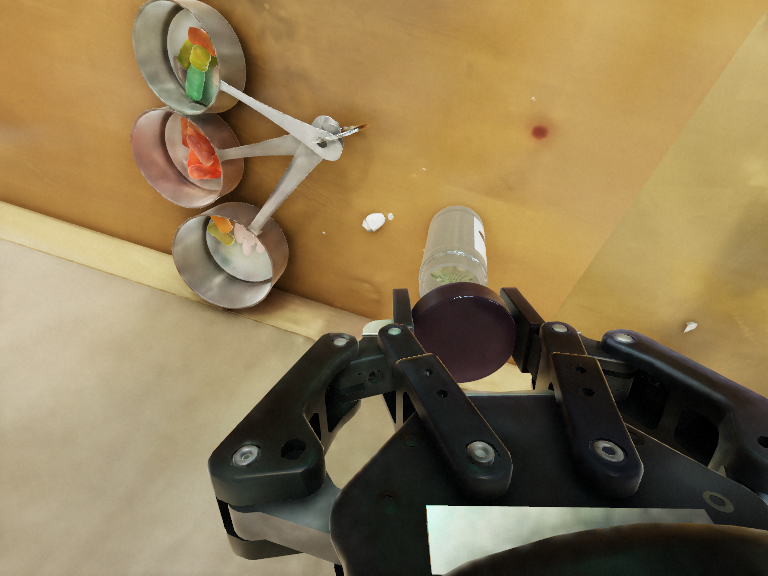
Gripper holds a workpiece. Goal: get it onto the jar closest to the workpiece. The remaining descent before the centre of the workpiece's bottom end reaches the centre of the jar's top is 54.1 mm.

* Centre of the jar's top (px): [451, 291]
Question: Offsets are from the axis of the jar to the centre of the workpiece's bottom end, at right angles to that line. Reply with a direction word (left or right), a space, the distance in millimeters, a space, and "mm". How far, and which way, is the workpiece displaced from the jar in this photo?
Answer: right 4 mm
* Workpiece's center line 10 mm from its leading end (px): [461, 340]
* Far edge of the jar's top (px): [450, 317]
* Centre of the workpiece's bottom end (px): [457, 326]
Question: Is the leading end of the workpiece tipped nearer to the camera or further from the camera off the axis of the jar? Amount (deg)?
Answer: Further, 5°
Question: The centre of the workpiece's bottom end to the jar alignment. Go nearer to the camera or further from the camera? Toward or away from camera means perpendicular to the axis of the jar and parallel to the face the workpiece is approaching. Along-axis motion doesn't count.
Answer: Further
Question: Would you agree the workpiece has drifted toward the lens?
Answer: Yes
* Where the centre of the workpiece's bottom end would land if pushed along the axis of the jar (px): [460, 264]
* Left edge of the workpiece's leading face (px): [406, 328]
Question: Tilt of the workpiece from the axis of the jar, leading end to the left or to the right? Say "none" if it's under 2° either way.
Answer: Left
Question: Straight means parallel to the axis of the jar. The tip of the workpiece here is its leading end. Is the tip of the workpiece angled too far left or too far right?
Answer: Too far left
